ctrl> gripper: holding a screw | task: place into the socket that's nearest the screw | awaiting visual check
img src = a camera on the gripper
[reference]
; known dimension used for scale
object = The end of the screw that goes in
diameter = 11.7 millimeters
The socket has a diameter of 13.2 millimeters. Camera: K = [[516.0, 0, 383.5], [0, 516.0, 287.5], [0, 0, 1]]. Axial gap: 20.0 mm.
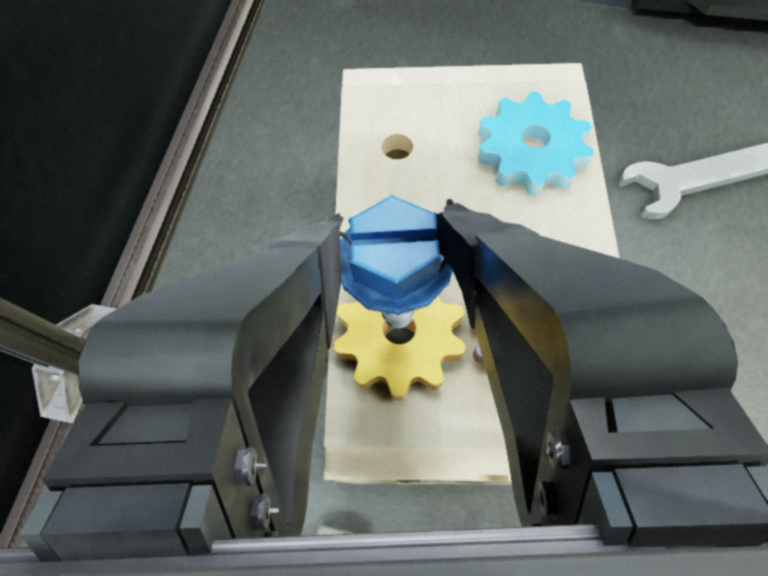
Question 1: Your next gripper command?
Shift the screw 0.17 cm away from the camera. Then guide it straight in.

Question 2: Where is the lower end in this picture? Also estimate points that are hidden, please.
(398, 315)

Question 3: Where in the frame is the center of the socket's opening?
(399, 328)

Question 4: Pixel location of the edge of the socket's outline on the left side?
(382, 328)

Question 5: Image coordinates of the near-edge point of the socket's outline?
(399, 344)

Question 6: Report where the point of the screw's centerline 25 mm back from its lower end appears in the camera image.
(397, 287)

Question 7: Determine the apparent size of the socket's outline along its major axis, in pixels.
33

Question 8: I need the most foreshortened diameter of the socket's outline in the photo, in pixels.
31

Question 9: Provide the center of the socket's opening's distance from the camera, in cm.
20.8 cm

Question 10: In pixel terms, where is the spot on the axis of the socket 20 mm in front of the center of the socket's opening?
(398, 310)

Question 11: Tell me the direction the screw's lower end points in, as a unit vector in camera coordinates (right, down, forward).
[0.04, 0.40, 0.92]

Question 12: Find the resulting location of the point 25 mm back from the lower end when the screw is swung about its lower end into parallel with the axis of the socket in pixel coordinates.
(397, 288)

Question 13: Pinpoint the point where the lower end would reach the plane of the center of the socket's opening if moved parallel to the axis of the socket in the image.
(399, 332)

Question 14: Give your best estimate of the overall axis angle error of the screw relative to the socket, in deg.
1

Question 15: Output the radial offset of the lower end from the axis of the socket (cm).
0.17
